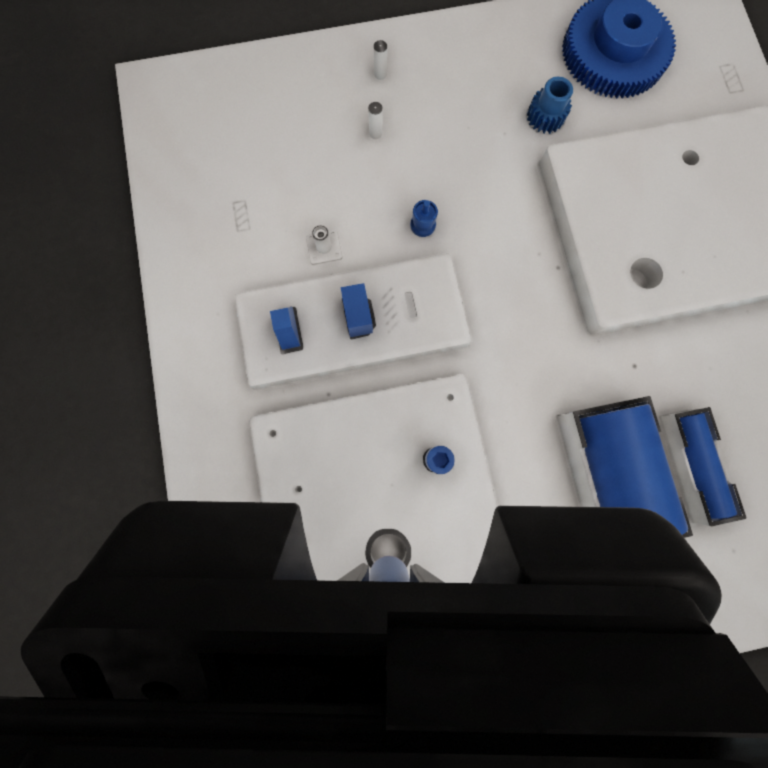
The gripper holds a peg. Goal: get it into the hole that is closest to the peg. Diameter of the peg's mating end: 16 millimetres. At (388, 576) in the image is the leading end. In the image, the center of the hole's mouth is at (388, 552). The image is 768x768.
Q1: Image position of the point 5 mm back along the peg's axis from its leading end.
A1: (389, 579)
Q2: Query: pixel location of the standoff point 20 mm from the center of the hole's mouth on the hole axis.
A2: (389, 562)
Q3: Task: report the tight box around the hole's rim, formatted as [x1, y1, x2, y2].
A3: [370, 534, 406, 571]
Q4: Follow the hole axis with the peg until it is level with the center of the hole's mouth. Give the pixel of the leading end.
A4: (387, 559)
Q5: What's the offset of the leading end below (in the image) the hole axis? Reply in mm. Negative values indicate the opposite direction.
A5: 3.1
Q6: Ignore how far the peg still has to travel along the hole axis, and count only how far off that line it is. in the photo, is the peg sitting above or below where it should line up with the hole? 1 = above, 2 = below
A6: 2
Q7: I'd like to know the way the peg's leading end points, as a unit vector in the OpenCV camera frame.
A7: [0.00, 0.19, 0.98]
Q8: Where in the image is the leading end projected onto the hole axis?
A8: (389, 568)
